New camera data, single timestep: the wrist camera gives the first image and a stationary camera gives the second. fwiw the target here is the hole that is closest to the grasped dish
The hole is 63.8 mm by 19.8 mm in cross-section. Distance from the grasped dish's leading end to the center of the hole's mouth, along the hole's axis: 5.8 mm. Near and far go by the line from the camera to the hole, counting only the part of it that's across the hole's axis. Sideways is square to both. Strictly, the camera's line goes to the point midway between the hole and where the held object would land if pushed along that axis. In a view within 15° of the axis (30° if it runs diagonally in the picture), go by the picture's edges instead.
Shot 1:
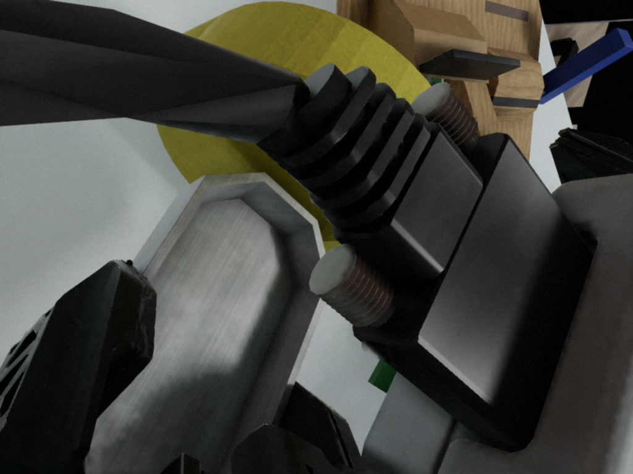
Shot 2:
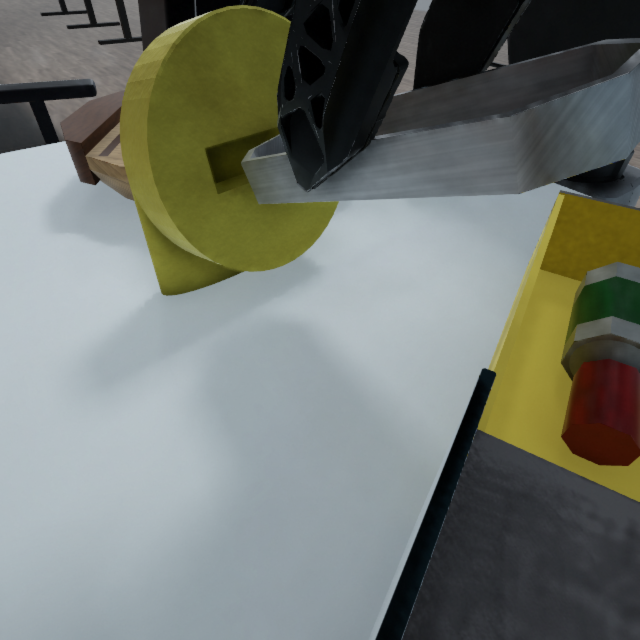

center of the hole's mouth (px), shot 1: (286, 189)
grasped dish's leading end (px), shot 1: (277, 203)
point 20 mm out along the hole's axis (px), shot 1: (260, 229)
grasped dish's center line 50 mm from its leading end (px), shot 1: (219, 317)
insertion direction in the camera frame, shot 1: [0.43, -0.78, 0.46]
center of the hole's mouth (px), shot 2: (267, 153)
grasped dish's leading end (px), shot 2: (278, 157)
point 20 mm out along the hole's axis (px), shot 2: (294, 154)
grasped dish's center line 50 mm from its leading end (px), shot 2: (355, 145)
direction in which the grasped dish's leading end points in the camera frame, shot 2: [-0.67, -0.18, 0.72]
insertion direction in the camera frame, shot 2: [-0.69, -0.29, 0.66]
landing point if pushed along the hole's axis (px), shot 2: (270, 157)
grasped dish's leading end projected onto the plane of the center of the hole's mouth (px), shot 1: (284, 192)

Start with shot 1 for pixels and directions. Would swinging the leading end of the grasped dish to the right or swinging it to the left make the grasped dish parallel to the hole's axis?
right

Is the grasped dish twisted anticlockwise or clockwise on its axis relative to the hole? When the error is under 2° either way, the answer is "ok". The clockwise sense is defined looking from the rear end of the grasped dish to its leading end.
anticlockwise

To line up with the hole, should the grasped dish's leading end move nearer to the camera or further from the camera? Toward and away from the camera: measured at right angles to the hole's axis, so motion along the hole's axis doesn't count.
nearer

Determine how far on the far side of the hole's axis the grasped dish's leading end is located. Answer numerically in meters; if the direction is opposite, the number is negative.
0.0026

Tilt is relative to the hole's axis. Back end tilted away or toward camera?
toward
